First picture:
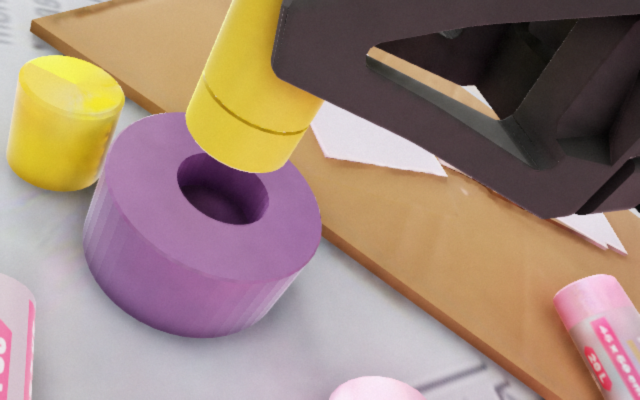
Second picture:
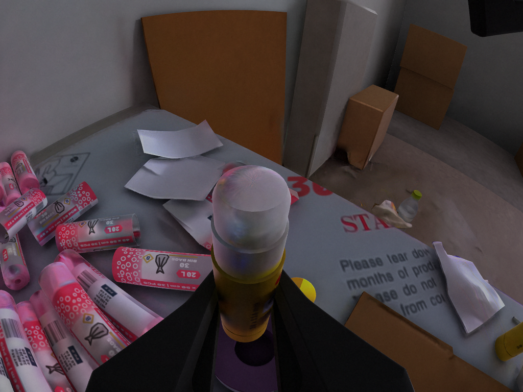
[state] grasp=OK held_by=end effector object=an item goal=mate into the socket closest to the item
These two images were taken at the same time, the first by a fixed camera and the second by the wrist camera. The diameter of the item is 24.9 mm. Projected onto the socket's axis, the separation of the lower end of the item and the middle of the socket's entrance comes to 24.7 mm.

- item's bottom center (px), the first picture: [238, 135]
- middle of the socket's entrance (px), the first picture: [225, 187]
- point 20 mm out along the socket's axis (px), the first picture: [254, 134]
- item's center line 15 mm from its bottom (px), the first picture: [265, 84]
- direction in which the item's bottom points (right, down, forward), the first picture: [-0.48, 0.64, 0.60]
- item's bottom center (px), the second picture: [244, 321]
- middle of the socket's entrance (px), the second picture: [255, 346]
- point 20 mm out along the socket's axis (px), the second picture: [257, 337]
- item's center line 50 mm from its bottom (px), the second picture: [246, 277]
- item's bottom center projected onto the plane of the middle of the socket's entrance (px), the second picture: [243, 333]
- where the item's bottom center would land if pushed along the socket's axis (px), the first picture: [201, 204]
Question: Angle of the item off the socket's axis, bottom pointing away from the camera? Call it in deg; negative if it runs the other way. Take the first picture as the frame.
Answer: 1.0
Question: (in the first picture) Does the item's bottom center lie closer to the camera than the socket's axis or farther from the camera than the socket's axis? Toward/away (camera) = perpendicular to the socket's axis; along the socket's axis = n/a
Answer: closer
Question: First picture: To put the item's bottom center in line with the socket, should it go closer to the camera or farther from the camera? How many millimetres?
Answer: farther, 10.5 mm
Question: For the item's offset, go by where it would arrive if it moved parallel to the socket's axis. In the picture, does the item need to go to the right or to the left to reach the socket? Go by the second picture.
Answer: It needs to go to the right.
